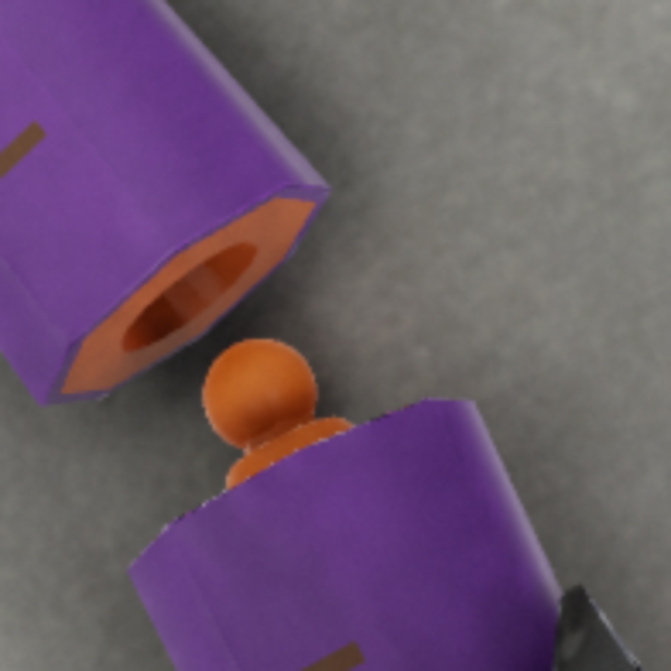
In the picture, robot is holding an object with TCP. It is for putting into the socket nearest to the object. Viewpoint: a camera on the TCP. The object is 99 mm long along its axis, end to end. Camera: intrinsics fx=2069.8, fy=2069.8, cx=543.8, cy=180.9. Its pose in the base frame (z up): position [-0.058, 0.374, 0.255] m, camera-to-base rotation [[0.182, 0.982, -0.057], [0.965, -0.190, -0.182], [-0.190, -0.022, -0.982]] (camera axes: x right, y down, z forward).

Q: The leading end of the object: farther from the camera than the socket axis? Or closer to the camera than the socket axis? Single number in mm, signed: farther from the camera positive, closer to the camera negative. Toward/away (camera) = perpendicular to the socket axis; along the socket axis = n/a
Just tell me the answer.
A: -7.3
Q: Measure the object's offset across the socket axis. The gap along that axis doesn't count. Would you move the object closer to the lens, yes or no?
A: No
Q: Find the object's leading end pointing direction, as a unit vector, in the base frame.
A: [-0.94, -0.32, -0.11]
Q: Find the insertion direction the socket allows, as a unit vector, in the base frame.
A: [-0.86, -0.50, -0.02]
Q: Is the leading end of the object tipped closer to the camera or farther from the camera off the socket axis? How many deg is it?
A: farther, 2°
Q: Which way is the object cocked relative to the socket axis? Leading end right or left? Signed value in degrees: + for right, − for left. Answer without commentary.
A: 13
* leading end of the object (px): (236, 345)
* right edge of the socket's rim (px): (254, 244)
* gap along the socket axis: 8.6 mm
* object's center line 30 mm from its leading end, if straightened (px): (429, 585)
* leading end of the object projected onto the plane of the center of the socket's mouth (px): (183, 279)
